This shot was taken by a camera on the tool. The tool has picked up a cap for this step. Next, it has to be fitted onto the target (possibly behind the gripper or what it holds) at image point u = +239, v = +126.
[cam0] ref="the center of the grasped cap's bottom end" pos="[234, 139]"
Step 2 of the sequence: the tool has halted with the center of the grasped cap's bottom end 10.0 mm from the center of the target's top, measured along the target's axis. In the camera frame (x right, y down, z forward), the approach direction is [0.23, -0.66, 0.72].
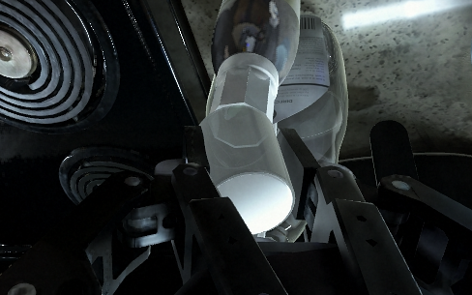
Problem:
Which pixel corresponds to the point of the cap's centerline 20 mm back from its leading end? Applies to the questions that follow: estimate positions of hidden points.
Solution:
[241, 168]

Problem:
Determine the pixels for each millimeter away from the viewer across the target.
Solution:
1.5

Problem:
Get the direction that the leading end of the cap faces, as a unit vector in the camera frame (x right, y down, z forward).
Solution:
[-0.02, -0.55, 0.84]

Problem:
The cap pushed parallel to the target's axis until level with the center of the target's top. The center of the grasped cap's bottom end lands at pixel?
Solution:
[236, 123]

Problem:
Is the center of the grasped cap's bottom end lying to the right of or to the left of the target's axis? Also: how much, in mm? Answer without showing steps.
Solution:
1 mm left

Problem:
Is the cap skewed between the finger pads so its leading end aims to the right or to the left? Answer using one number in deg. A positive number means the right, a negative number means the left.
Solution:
0

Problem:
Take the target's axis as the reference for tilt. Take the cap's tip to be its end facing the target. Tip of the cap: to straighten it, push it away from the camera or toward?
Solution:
Toward

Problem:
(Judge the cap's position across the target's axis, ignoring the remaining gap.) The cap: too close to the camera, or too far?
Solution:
Too close

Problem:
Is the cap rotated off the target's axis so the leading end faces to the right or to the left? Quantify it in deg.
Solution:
14° left

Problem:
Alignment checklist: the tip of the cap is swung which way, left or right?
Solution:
left

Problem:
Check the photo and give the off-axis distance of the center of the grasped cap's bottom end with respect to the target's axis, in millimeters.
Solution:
2
